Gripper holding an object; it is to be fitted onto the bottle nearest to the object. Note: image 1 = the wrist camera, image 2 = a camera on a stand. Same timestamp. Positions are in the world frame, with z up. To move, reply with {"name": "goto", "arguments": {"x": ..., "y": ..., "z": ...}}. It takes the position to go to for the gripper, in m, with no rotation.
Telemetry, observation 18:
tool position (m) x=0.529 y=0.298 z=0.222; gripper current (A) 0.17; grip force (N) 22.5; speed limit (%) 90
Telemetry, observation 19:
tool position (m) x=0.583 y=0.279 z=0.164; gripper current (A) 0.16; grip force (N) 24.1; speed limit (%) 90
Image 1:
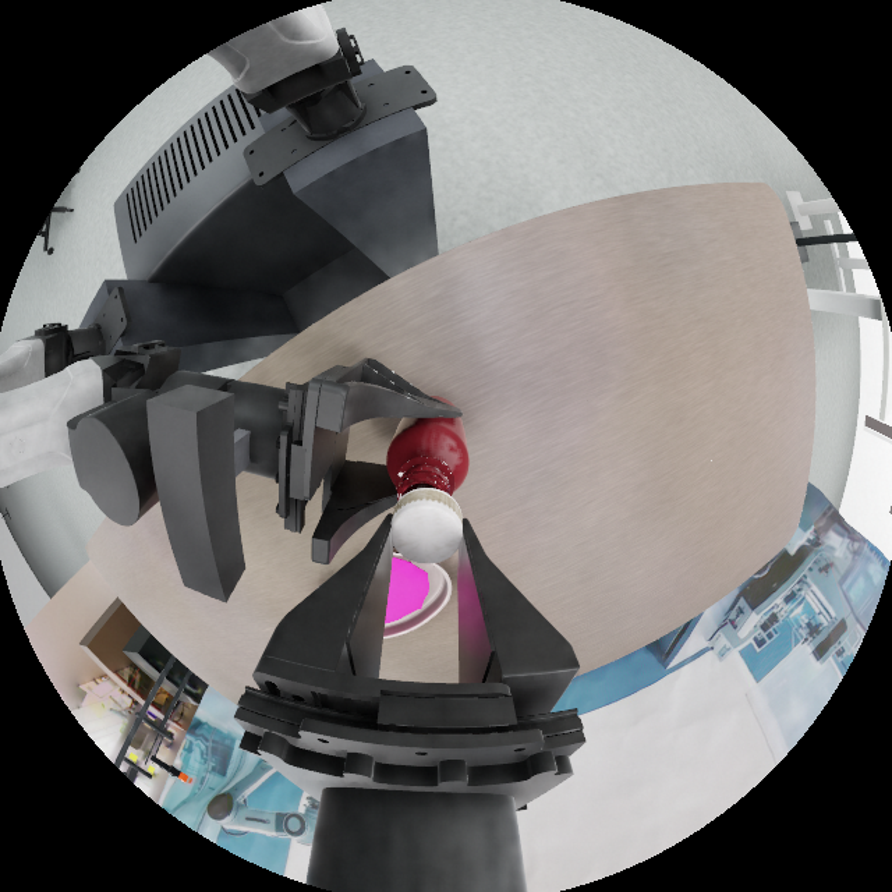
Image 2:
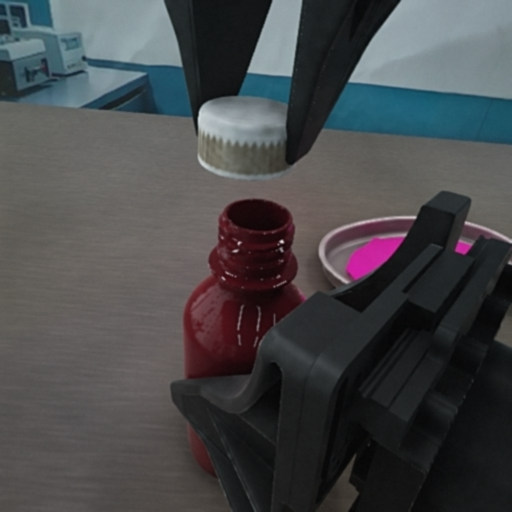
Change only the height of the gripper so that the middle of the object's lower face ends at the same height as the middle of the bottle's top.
{"name": "goto", "arguments": {"x": 0.583, "y": 0.279, "z": 0.144}}
